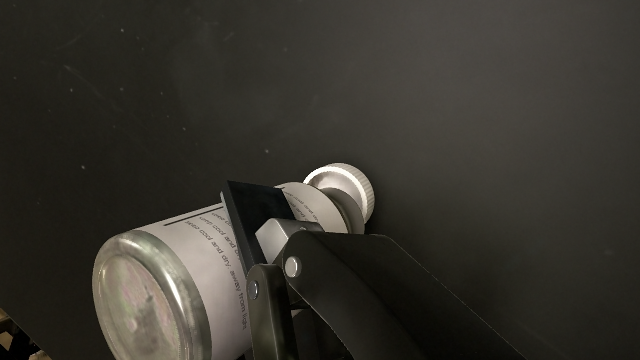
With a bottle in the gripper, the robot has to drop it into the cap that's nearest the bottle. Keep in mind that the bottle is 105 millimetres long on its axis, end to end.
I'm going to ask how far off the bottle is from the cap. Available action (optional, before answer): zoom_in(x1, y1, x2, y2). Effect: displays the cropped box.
zoom_in(80, 10, 430, 360)
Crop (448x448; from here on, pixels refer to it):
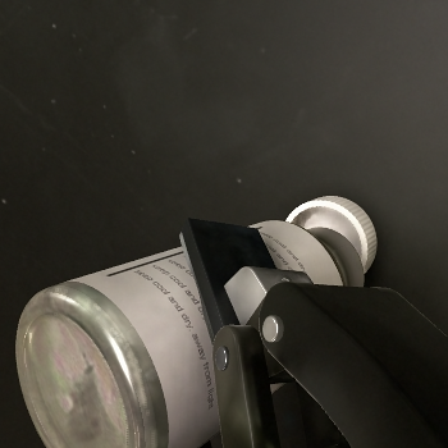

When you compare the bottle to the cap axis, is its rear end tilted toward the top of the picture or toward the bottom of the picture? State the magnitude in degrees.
1° down

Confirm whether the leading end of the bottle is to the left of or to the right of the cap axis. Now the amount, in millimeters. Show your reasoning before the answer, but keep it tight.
Leading end at [324, 271], cap at [322, 247]
Gap along the axis ≈ 16.6 mm
Pushed straight in, it lands at [339, 260]
Its miss has a component of 17.5 px right
Scale that way ≈ 2.24 px/mm
Offset = 17.5 / 2.24 = 7.8 mm
So: 7.8 mm right

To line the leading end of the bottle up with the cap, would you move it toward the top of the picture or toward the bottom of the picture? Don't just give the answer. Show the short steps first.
Leading end at [324, 271], cap at [322, 247]
Gap along the axis ≈ 16.6 mm
Pushed straight in, it lands at [339, 260]
Its miss has a component of 11.0 px toward the bottom of the picture
Scale that way ≈ 2.31 px/mm
Offset = 11.0 / 2.31 = 4.8 mm
So: Up
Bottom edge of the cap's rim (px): [322, 286]
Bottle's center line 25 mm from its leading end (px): [285, 290]
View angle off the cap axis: 27°
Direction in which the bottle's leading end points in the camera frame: [0.56, -0.18, 0.81]
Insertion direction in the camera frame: [0.41, -0.18, 0.89]
